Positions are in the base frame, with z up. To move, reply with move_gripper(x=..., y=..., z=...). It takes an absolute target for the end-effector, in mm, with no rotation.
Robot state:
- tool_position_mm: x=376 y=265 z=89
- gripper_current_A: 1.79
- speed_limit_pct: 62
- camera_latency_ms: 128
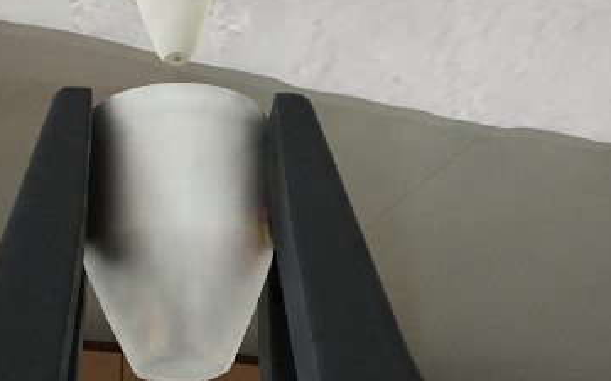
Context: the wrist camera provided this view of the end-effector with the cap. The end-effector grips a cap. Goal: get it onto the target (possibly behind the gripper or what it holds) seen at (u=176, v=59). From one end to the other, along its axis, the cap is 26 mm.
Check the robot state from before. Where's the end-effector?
x=376 y=265 z=89
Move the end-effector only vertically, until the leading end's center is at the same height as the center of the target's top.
move_gripper(x=376, y=265, z=79)
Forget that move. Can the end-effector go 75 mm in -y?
move_gripper(x=376, y=190, z=89)
